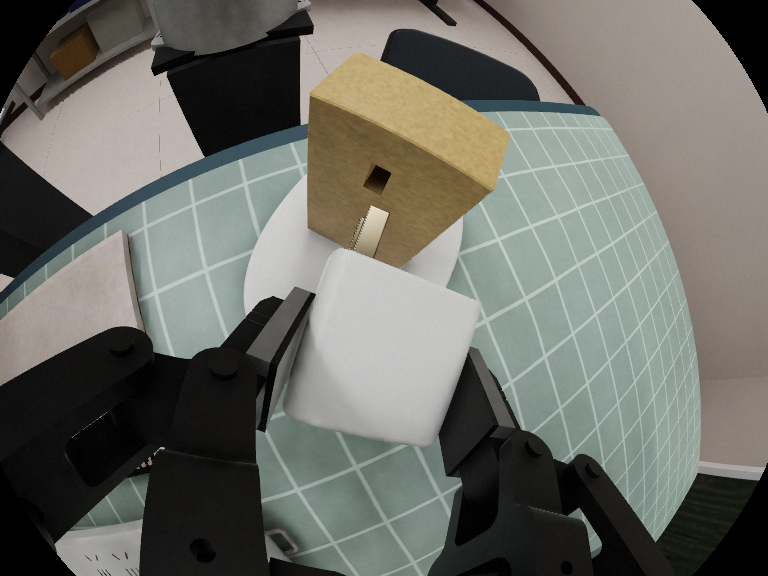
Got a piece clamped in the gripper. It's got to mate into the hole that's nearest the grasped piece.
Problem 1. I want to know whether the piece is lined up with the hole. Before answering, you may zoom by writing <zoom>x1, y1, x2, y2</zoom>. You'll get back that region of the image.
<zoom>250, 110, 500, 360</zoom>
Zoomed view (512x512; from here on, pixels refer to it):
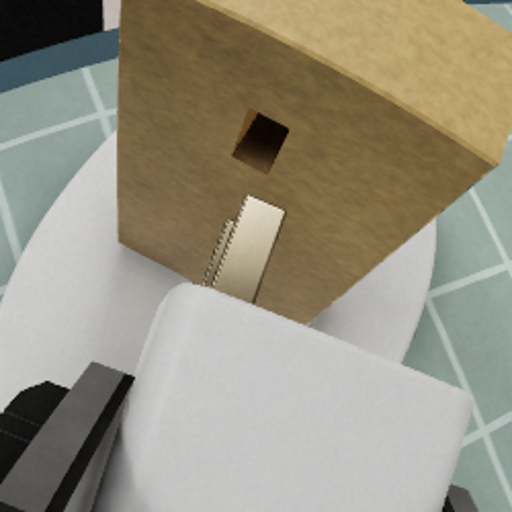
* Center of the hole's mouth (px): [258, 143]
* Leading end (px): [254, 214]
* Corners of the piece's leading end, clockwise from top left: [246, 191], [288, 209], [261, 234], [225, 219]
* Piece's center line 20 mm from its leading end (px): [208, 341]
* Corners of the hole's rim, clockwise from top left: [248, 107], [290, 129], [267, 175], [231, 156]
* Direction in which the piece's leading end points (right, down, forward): [0.32, -0.94, 0.12]
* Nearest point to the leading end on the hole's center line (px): [221, 205]
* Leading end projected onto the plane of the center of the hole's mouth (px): [290, 151]

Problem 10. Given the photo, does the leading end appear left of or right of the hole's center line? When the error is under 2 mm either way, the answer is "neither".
Right

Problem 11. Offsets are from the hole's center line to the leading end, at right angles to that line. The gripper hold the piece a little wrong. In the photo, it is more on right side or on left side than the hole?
Right side

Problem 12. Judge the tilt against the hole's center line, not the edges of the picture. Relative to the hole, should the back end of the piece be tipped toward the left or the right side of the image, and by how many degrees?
Toward the left side, 8 degrees

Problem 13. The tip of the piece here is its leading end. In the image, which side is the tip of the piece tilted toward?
Left

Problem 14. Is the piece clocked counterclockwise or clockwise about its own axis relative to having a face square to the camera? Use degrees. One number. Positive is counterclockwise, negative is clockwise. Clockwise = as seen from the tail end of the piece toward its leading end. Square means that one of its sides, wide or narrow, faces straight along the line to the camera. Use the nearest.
-8

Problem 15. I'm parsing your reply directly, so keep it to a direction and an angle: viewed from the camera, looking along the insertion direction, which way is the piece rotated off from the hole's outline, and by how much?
clockwise 6°

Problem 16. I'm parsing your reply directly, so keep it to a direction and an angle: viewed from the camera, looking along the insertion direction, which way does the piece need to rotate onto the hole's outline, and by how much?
counterclockwise 6°

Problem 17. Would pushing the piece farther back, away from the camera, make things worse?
No

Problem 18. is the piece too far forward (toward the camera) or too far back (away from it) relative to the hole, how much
too far forward, 2.6 mm

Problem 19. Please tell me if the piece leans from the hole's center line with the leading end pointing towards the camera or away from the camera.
Towards
